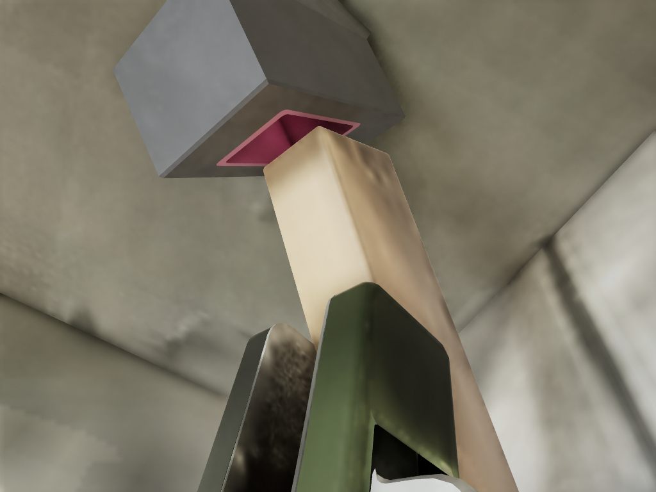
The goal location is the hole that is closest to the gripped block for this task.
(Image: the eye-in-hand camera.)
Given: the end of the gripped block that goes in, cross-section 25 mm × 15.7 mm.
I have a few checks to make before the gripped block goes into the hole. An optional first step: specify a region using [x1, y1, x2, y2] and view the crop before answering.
[210, 80, 470, 340]
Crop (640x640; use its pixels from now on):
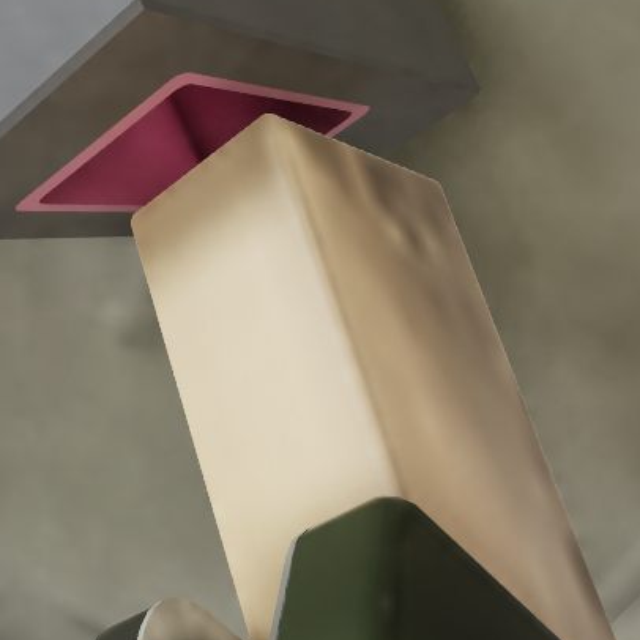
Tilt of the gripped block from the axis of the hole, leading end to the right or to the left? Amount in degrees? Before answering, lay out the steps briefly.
Leading end at [291, 196]
20 mm back along its center line: [370, 413]
If it were straight, that would be at [395, 412]
The difference has a component of 23.7 px to the left
At about 12.56 px/mm, that's 23.7 / 12.56 = 1.9 mm
Its tail end leans asin(1.9 / 20) = 5° that way, so its leading end points to the right
Answer: 5° right
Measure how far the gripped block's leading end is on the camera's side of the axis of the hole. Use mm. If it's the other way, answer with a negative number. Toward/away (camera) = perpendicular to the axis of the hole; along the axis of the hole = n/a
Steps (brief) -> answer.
Leading end at [291, 196], hole at [206, 155]
Gap along the axis ≈ 6.7 mm
Pushed straight in, it lands at [258, 126]
Its miss has a component of 3.0 px nearer to the camera
Scale that way ≈ 4.1 px/mm
Offset = 3.0 / 4.1 = 0.7 mm
Answer: 0.7
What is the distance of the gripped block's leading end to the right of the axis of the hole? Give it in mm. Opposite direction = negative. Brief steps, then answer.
Leading end at [291, 196], hole at [206, 155]
Gap along the axis ≈ 6.7 mm
Pushed straight in, it lands at [258, 126]
Its miss has a component of 59.1 px to the right
Scale that way ≈ 11.85 px/mm
Offset = 59.1 / 11.85 = 5.0 mm
Answer: 5.0
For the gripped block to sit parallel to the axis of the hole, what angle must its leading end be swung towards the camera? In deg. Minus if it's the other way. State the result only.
11
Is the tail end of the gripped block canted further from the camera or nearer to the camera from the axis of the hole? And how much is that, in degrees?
11° nearer
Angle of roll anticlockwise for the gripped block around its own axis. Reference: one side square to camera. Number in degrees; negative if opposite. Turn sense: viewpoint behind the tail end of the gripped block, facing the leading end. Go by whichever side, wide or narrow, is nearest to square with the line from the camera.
30
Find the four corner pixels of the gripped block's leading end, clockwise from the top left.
[123, 216], [263, 104], [440, 178], [312, 263]
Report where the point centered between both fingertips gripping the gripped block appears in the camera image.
[339, 639]
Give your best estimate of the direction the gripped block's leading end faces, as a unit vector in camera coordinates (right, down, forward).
[-0.31, -0.91, 0.29]
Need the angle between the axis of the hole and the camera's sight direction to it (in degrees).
70
